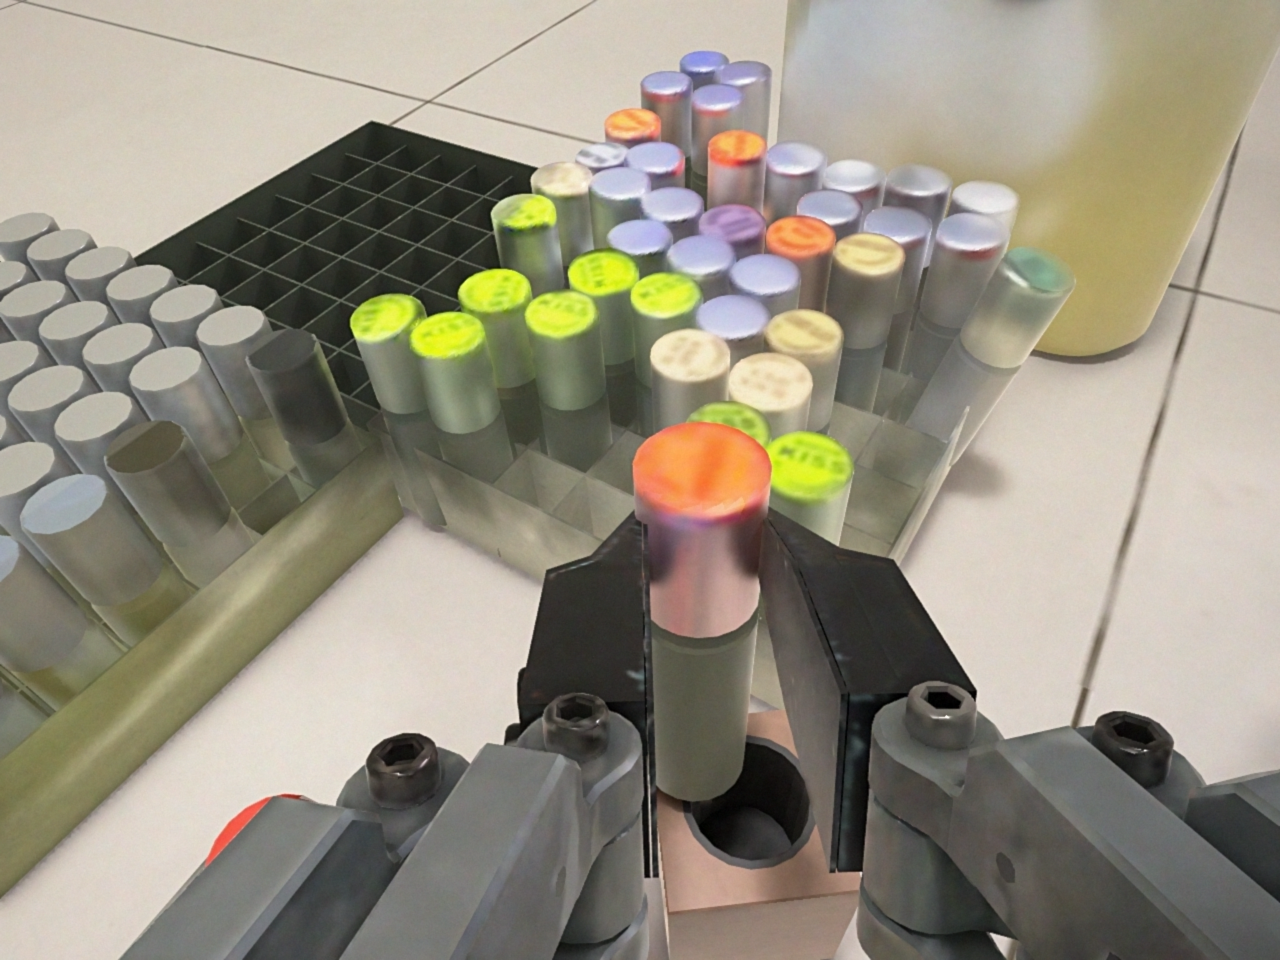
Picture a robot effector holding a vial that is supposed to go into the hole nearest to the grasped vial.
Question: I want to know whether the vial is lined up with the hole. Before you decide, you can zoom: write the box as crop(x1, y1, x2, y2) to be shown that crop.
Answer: crop(460, 430, 990, 960)
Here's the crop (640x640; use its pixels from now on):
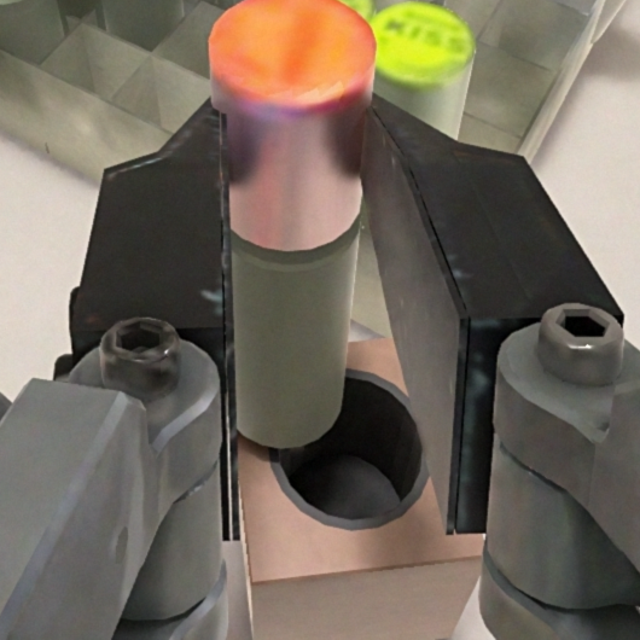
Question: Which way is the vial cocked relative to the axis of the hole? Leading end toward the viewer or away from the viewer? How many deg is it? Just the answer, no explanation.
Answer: 6.5° toward
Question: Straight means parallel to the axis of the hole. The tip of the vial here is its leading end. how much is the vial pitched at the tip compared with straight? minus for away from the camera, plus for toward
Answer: +6.5°
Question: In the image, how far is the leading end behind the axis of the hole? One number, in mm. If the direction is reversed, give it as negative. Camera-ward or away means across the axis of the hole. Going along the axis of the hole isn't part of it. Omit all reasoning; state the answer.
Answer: 6
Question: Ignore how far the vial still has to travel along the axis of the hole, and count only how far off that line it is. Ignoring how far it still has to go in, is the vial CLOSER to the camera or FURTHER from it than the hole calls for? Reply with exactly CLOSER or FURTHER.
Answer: FURTHER
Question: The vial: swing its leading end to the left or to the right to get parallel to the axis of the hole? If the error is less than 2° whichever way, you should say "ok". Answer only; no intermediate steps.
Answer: ok
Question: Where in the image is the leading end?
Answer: (281, 398)
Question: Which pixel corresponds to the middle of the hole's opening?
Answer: (349, 445)
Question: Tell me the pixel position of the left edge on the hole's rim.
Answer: (277, 437)
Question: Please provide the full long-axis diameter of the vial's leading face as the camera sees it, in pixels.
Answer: 116
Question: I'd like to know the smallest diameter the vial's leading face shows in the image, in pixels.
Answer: 104
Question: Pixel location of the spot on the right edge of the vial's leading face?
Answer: (340, 404)
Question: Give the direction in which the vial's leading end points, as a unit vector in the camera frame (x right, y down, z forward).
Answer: [0.02, 0.75, 0.66]
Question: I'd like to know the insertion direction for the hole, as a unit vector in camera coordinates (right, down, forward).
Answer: [0.04, 0.68, 0.74]
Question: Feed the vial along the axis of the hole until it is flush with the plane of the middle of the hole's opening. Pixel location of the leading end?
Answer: (281, 404)
